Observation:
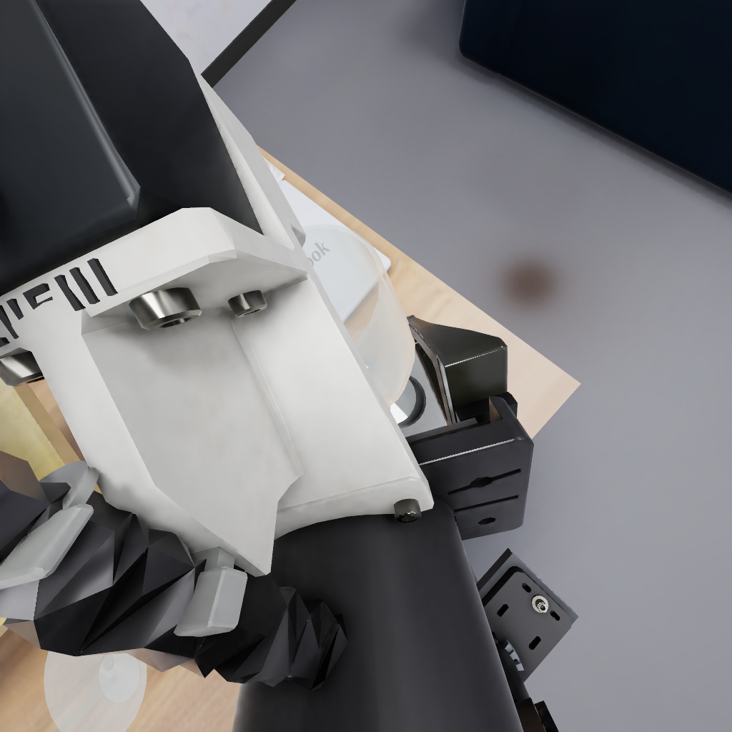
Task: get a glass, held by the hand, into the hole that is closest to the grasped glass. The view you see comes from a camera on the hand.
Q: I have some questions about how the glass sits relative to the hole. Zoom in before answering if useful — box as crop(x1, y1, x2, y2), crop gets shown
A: crop(330, 320, 460, 450)
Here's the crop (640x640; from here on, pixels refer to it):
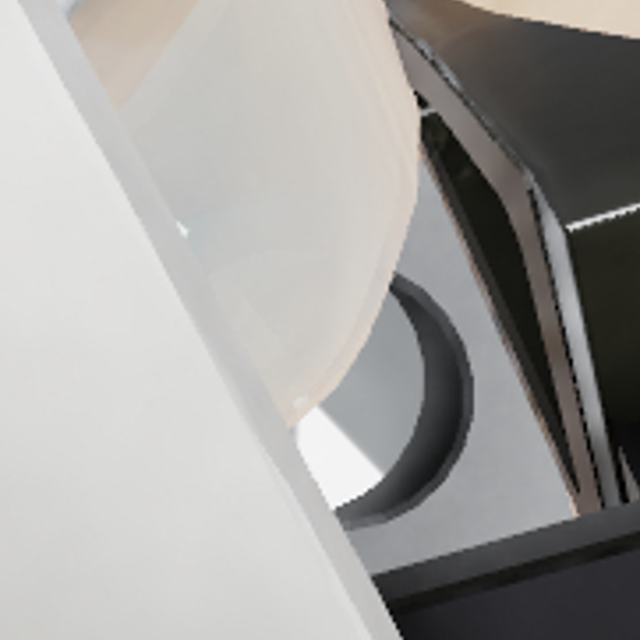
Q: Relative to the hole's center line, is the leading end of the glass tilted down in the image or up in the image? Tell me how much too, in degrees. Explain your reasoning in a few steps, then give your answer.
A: Leading end at [285, 378]
50 mm back along its center line: [241, 328]
If it were straight, that would be at [271, 370]
The difference has a component of 42.4 px up in the image
At about 5.48 px/mm, that's 42.4 / 5.48 = 7.7 mm
Its upper end leans asin(7.7 / 50) = 9° that way, so its leading end points down in the image
So: Down, 9°
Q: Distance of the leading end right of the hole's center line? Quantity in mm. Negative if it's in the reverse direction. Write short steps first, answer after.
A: Leading end at [285, 378], hole at [335, 391]
Gap along the axis ≈ 12.3 mm
Pushed straight in, it lands at [288, 379]
Its miss has a component of 46.4 px left
Scale that way ≈ 4.4 px/mm
Offset = 46.4 / 4.4 = 10.5 mm
So: -10.5
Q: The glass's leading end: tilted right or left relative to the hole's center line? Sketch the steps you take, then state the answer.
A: Leading end at [285, 378]
50 mm back along its center line: [241, 328]
If it were straight, that would be at [271, 370]
The difference has a component of 30.3 px left
At about 5.49 px/mm, that's 30.3 / 5.49 = 5.5 mm
Its upper end leans asin(5.5 / 50) = 6° that way, so its leading end points right
So: Right
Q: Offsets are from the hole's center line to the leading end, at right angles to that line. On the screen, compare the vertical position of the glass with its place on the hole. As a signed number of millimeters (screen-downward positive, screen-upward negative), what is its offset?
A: -2.8 mm
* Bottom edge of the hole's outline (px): [337, 531]
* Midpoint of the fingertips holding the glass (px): [97, 133]
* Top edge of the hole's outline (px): [332, 256]
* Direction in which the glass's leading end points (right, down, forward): [0.24, 0.30, 0.92]
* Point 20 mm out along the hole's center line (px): [333, 390]
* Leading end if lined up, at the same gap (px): [334, 390]
